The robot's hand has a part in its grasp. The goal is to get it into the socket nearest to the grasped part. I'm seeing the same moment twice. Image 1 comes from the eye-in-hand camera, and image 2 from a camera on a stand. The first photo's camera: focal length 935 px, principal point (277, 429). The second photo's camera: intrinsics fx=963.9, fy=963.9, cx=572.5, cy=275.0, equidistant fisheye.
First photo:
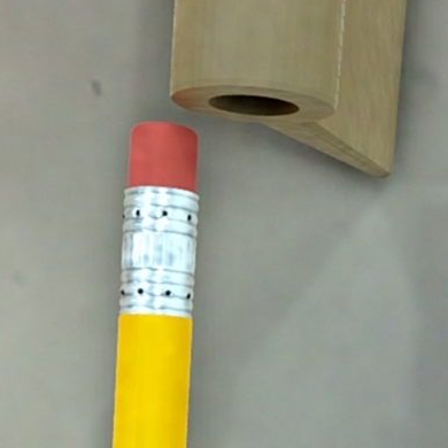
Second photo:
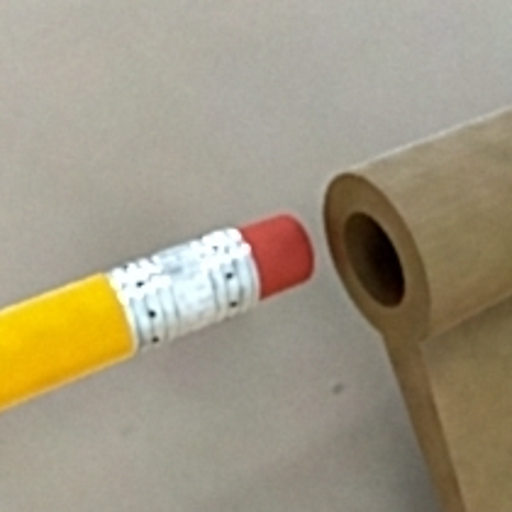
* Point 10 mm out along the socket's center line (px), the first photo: (246, 211)

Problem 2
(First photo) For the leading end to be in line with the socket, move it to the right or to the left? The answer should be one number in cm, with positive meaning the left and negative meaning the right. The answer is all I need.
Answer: -0.84

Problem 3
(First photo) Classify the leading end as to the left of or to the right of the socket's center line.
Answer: Left
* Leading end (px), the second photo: (297, 246)
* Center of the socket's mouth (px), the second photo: (373, 260)
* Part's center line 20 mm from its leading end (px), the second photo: (97, 322)

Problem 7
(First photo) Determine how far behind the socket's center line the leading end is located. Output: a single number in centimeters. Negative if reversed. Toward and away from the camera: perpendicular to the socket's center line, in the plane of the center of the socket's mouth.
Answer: 0.28
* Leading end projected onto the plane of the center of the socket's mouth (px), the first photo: (166, 103)
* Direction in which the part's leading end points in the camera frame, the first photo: [0.05, -1.00, -0.04]
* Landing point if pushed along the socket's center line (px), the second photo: (320, 236)
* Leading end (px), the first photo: (164, 129)
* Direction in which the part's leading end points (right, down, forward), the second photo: [0.68, -0.32, 0.66]
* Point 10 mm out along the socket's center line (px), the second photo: (273, 307)
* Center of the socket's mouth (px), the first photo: (253, 105)

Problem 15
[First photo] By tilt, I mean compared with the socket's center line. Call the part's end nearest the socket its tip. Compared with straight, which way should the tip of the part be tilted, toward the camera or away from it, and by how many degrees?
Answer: Toward the camera, 5°

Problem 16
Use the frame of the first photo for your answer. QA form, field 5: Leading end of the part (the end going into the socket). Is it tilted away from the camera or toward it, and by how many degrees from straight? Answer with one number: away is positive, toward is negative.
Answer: 5°
